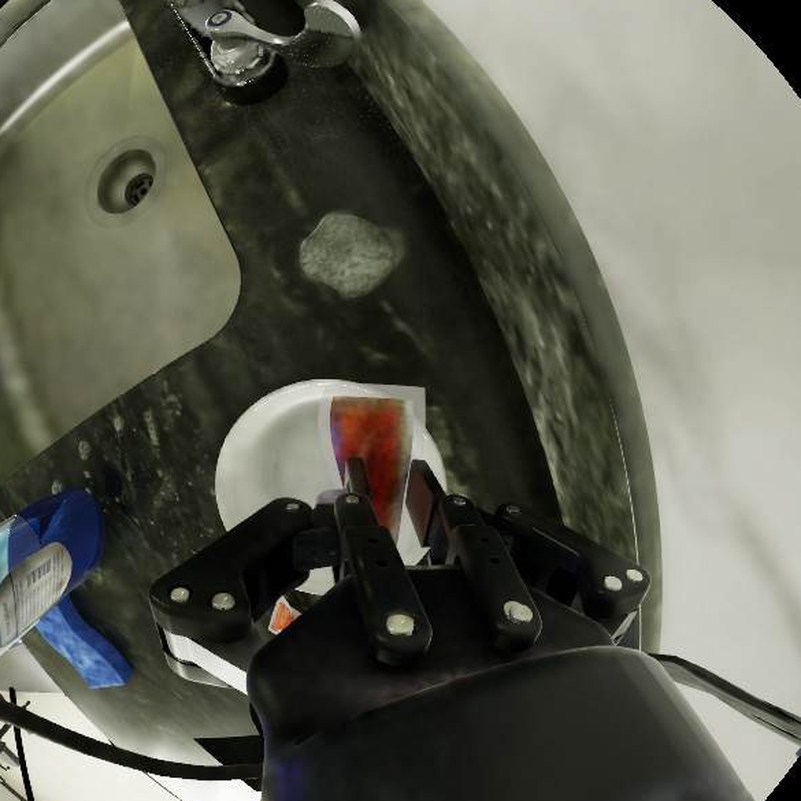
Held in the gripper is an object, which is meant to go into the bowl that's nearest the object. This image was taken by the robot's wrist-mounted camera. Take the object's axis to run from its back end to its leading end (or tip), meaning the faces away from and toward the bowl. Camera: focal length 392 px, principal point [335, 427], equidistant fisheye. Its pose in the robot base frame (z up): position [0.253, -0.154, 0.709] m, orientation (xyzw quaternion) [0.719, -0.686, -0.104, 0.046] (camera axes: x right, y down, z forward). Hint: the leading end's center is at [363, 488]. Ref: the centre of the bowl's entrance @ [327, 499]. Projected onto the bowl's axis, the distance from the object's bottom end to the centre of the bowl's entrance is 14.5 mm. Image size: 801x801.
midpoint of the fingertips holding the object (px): [383, 479]
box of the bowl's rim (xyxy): [219, 384, 442, 592]
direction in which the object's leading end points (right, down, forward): [-0.03, -0.12, 0.99]
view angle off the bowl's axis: 23.5 deg
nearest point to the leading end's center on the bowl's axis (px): [324, 511]
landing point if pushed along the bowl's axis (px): [363, 478]

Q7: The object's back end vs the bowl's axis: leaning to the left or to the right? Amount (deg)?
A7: 6.0 deg right

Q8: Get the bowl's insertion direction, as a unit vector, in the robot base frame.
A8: [0.00, 0.00, -1.00]

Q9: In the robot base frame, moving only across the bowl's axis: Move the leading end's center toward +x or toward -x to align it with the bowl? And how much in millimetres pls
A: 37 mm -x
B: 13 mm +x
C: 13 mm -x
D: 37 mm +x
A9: C

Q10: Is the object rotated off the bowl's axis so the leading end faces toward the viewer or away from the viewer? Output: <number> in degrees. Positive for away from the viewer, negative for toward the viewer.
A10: 6.2

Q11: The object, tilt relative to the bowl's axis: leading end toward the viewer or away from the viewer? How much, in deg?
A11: 6.2 deg away

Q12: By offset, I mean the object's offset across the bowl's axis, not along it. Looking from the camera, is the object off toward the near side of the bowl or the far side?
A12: Near side

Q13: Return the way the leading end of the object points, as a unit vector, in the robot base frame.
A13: [-0.10, 0.12, -0.99]
